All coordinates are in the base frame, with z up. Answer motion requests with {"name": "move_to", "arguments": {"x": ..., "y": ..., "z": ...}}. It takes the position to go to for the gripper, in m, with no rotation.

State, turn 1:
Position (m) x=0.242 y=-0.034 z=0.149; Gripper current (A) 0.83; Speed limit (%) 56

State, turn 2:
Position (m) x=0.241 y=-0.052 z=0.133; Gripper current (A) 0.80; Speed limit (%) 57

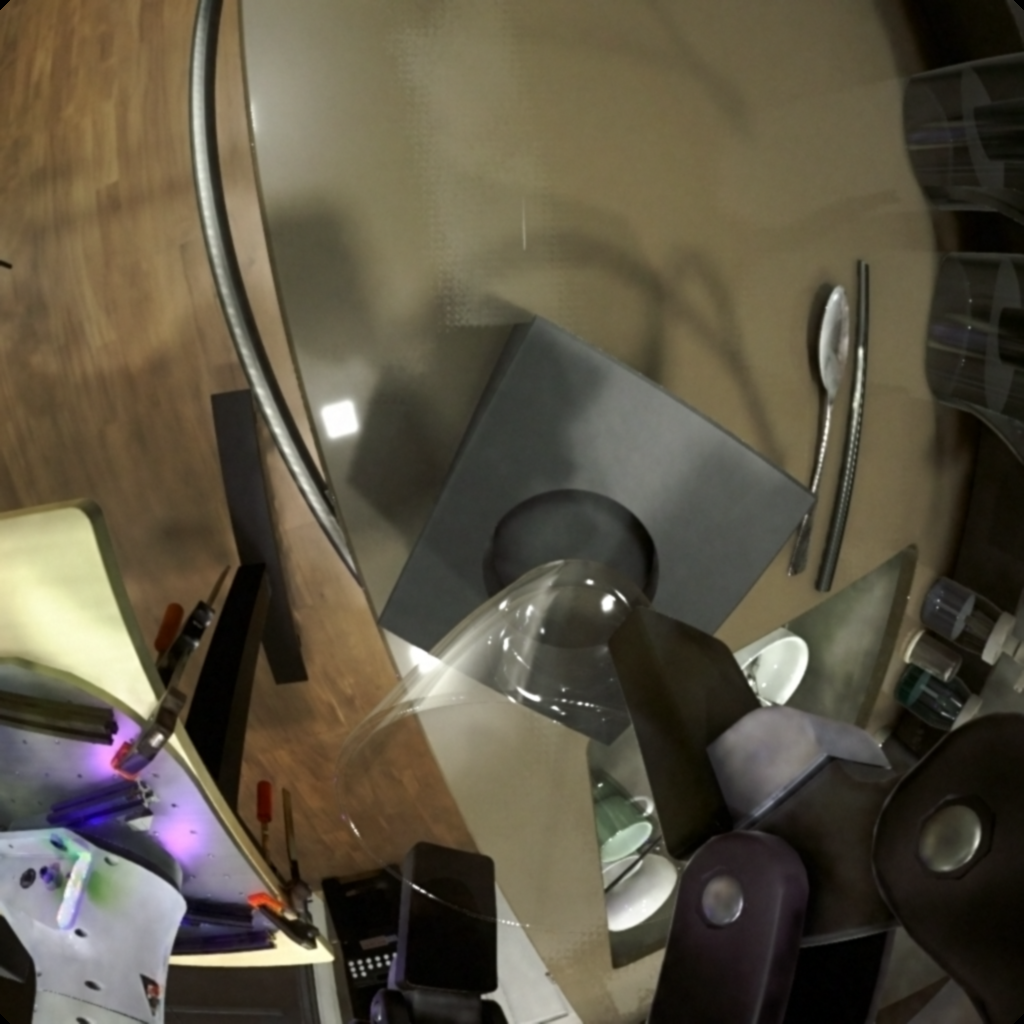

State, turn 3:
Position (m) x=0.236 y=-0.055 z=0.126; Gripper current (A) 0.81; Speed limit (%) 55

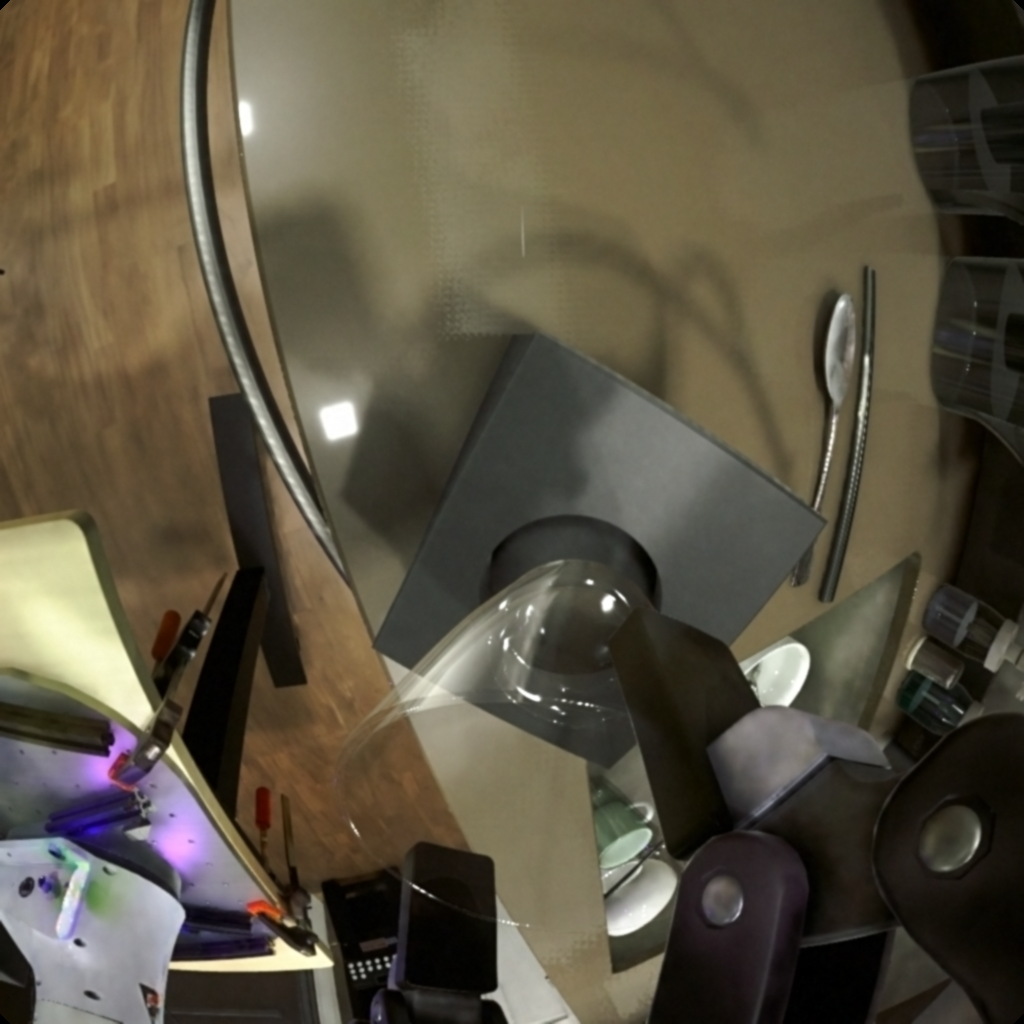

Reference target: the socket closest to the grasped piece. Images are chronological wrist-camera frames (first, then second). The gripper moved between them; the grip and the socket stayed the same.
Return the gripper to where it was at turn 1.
{"name": "move_to", "arguments": {"x": 0.242, "y": -0.034, "z": 0.149}}
